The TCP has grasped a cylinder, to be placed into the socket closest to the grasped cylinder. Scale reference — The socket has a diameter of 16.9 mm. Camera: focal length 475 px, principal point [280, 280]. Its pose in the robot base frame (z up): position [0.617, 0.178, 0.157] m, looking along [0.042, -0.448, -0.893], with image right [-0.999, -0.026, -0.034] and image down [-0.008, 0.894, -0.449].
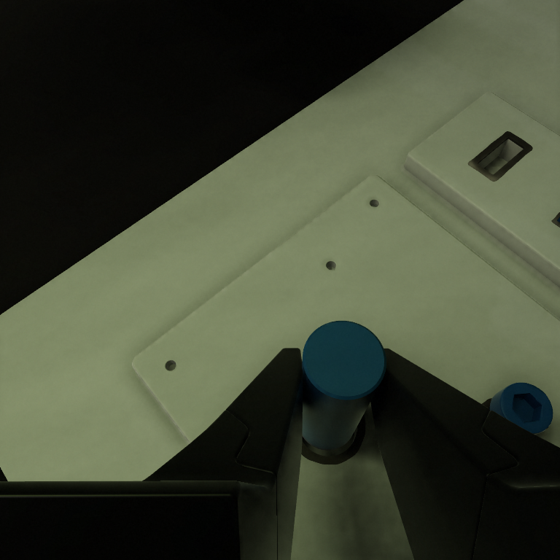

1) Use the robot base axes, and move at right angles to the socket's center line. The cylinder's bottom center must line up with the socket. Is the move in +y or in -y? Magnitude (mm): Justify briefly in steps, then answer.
Move right ≈ 0.6 mm, along [-1.00, -0.03, 0.00]
Move down in the image ≈ 0.3 mm, along [-0.03, 1.00, 0.00]
y: 0.6 × -0.03 + 0.3 × 1.0 = 0.3 mm
=> +y, 0.3 mm

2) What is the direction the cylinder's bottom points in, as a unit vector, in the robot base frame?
[0.02, 0.06, -1.00]

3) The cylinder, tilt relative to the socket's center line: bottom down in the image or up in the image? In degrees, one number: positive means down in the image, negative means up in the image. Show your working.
Bottom at [326, 420]
30 mm back along its center line: [335, 388]
If it were straight, that would be at [333, 396]
The difference has a component of 8.1 px up in the image
At about 4.45 px/mm, that's 8.1 / 4.45 = 1.8 mm
Its upper end leans asin(1.8 / 30) = 3° that way, so its bottom points down in the image
=> 3

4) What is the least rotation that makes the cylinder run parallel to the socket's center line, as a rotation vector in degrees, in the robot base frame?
[-4, 1, 0]

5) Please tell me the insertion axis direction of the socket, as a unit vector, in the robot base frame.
[0.00, 0.00, -1.00]

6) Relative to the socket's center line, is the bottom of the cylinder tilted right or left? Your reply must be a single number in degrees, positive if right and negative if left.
-1

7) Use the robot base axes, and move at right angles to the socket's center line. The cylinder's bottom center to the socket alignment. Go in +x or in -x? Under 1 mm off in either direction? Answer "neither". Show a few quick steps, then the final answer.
Move right ≈ 0.6 mm, along [-1.00, -0.03, 0.00]
Move down in the image ≈ 0.3 mm, along [-0.03, 1.00, 0.00]
x: 0.6 × -1.0 + 0.3 × -0.03 = -0.6 mm
=> neither

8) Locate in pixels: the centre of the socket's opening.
[327, 424]

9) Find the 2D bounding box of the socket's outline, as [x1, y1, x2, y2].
[298, 395, 356, 455]

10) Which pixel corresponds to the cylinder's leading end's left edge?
[297, 420]

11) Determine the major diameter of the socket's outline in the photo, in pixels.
62 px

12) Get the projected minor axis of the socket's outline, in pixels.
59 px

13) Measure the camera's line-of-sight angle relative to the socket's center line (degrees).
10°

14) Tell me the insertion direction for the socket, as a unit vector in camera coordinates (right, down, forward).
[0.03, 0.45, 0.89]

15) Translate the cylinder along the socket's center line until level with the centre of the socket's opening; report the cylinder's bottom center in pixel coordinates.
[325, 423]

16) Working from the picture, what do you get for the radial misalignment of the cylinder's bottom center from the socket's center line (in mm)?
0.7 mm

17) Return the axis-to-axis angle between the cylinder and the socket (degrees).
4°
